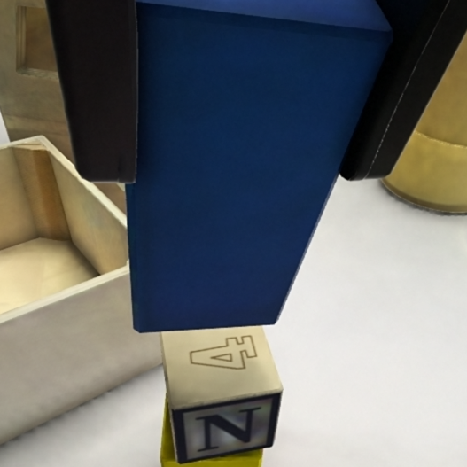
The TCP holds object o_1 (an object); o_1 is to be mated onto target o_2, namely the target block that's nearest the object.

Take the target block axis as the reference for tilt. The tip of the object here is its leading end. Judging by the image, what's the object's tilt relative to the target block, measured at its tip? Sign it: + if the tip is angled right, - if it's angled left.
-6.7°

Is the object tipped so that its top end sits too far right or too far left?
right

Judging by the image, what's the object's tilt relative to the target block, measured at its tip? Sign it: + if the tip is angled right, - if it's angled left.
-6.7°

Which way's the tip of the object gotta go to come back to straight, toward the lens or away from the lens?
Toward

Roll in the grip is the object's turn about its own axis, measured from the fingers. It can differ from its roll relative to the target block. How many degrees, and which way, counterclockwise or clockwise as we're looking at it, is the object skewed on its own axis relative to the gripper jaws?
2.9 degrees clockwise

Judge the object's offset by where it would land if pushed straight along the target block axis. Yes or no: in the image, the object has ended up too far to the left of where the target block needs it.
Yes

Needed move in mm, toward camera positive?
-4.8 mm

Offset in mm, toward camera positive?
4.8 mm

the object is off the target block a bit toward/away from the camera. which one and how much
toward, 4.8 mm
